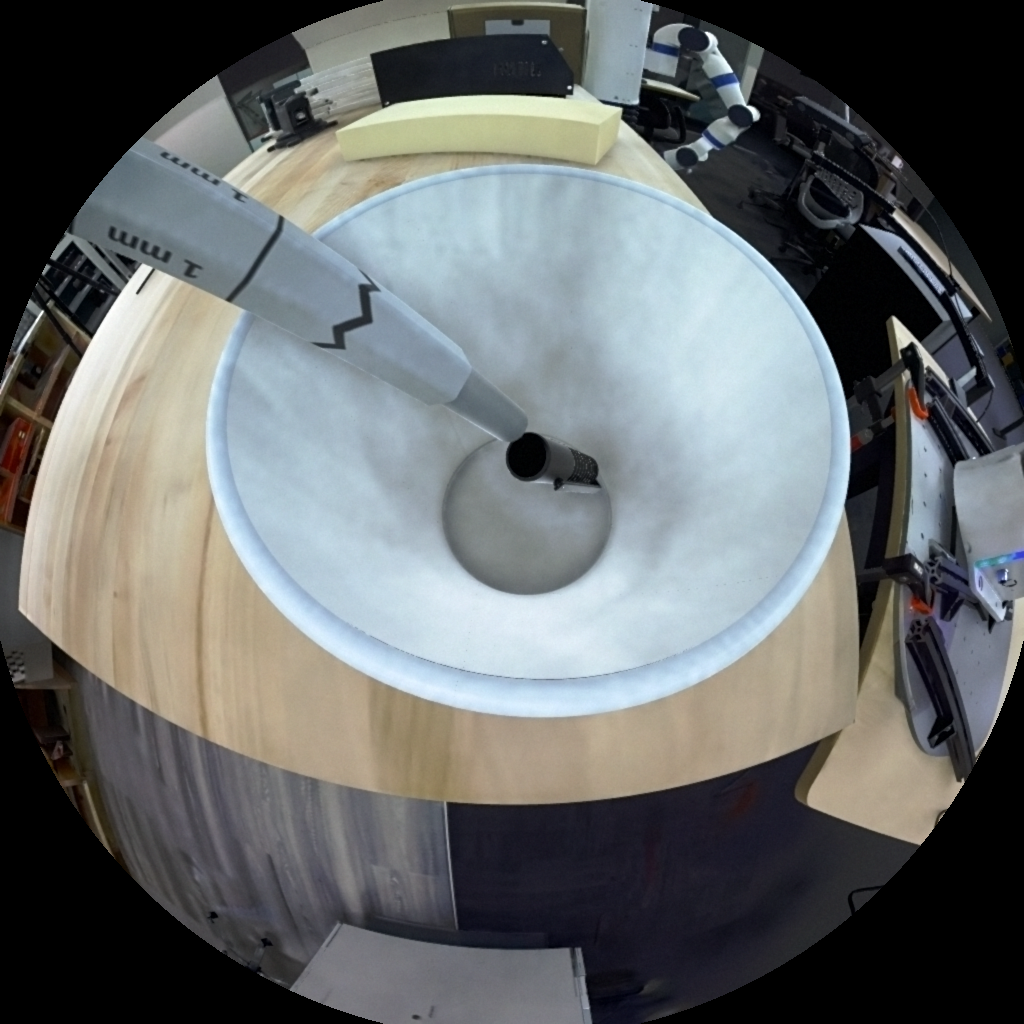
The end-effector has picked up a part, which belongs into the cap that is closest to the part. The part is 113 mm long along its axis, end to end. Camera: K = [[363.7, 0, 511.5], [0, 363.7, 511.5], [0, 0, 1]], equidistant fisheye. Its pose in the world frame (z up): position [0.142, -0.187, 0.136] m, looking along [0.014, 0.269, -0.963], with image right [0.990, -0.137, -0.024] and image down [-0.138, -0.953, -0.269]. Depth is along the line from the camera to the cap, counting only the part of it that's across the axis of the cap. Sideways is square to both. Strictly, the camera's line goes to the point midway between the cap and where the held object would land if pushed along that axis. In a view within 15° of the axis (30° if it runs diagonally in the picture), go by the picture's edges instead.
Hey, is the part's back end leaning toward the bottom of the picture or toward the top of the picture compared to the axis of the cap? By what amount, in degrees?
up, 9°
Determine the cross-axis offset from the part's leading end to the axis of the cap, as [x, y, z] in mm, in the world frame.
[0.3, -7.2, -1.5]
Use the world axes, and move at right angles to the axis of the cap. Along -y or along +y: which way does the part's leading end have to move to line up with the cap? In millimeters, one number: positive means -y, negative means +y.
7.2
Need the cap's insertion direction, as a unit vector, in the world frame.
[0.50, 0.20, -0.85]
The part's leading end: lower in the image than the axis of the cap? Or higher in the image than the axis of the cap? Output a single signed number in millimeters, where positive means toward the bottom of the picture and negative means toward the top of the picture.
-6.3
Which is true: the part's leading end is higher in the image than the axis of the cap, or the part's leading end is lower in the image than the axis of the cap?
higher
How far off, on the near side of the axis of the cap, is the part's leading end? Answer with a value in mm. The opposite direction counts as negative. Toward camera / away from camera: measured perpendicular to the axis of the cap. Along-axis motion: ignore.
-3.8
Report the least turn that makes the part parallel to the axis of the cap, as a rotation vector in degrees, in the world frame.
[7, -5, 3]
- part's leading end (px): (510, 424)
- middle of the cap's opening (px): (526, 456)
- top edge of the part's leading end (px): (517, 406)
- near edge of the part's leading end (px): (526, 428)
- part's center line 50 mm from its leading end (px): (343, 311)
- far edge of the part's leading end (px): (494, 419)
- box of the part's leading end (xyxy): [493, 406, 527, 442]
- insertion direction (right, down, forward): [0.48, -0.03, 0.87]
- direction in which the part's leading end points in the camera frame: [0.43, 0.11, 0.90]
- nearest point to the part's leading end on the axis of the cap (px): (516, 454)
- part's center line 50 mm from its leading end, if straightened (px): (322, 364)
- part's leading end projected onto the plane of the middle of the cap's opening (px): (521, 428)
